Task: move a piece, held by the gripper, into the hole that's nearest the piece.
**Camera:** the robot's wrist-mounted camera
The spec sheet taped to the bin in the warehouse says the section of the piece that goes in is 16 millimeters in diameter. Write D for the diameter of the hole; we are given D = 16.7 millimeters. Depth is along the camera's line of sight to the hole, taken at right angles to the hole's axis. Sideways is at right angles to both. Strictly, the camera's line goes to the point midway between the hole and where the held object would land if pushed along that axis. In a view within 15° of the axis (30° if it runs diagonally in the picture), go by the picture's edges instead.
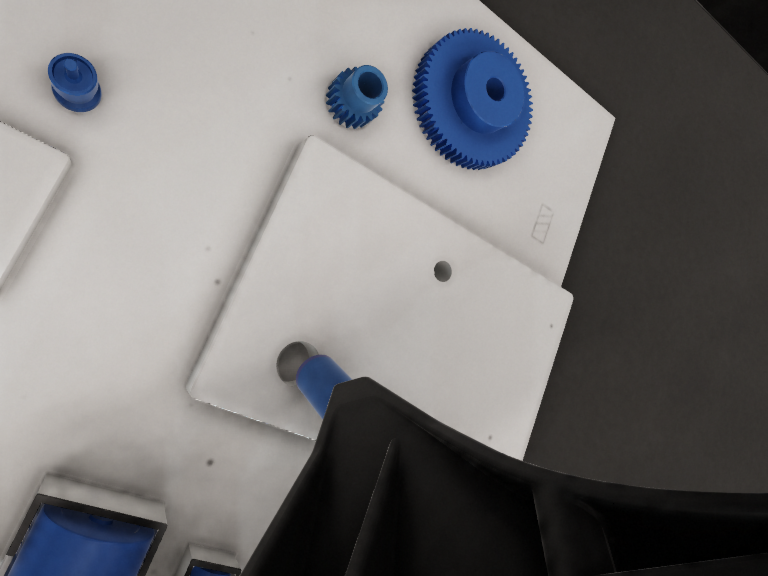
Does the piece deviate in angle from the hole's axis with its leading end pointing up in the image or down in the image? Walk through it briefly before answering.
Leading end at x=316, y=374
10 mm back along its center line: x=327, y=387
If it were straight, that would be at x=325, y=377
The difference has a component of 8.2 px down in the image
At about 2.95 px/mm, that's 8.2 / 2.95 = 2.8 mm
Its tail end leans asin(2.8 / 10) = 16° that way, so its leading end points up in the image
So: Up
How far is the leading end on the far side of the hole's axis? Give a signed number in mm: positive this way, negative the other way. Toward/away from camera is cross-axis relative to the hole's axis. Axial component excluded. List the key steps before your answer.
Leading end at x=316, y=374, hole at x=299, y=364
Gap along the axis ≈ 7.0 mm
Pushed straight in, it lands at x=309, y=371
Its miss has a component of 12.9 px away from the camera
Scale that way ≈ 2.53 px/mm
Offset = 12.9 / 2.53 = 5.1 mm
So: 5.1
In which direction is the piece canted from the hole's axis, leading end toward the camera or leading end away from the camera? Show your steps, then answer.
Leading end at x=316, y=374
10 mm back along its center line: x=327, y=387
If it were straight, that would be at x=325, y=377
The difference has a component of 5.7 px away from the camera
At about 2.68 px/mm, that's 5.7 / 2.68 = 2.1 mm
Its tail end leans asin(2.1 / 10) = 12° that way, so its leading end points toward the camera
So: Toward
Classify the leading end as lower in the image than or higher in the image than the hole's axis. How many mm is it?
Lower, 1.2 mm
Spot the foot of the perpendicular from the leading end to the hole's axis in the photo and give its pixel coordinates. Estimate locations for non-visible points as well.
x=304, y=366
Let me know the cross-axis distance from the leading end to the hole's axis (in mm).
5.2 mm
